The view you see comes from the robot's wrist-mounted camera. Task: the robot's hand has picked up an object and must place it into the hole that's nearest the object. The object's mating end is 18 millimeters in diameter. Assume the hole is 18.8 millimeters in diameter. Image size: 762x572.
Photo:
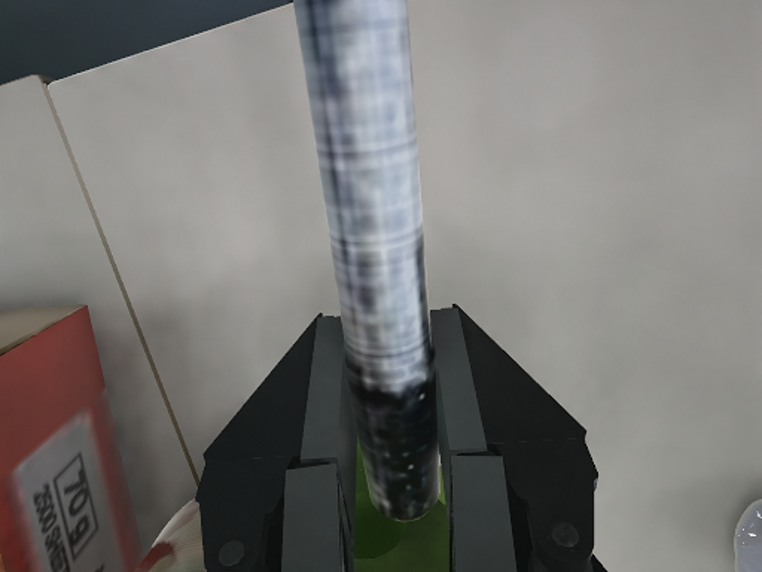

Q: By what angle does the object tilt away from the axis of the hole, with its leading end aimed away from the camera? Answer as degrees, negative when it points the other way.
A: -2
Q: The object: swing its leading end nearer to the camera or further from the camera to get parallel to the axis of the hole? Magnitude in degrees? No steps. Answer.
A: 2° further
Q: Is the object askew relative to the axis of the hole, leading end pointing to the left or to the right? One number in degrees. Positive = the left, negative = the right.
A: 1
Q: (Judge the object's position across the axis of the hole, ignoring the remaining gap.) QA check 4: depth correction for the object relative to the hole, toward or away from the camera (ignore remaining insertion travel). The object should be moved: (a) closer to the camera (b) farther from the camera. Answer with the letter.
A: a
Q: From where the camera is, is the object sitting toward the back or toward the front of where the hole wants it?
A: back
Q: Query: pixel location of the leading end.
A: [405, 499]
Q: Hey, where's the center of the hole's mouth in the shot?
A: [367, 523]
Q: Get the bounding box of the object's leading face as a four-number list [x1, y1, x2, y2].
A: [374, 475, 437, 525]
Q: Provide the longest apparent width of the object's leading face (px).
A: 62
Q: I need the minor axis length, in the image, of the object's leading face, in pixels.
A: 49
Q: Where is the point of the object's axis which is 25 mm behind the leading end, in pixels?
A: [396, 417]
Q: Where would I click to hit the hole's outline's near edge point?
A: [371, 558]
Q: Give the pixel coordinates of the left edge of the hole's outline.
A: [327, 529]
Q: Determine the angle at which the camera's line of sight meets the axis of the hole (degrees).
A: 40
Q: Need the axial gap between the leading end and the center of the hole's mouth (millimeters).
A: 3.0
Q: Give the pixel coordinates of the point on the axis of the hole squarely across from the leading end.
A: [366, 514]
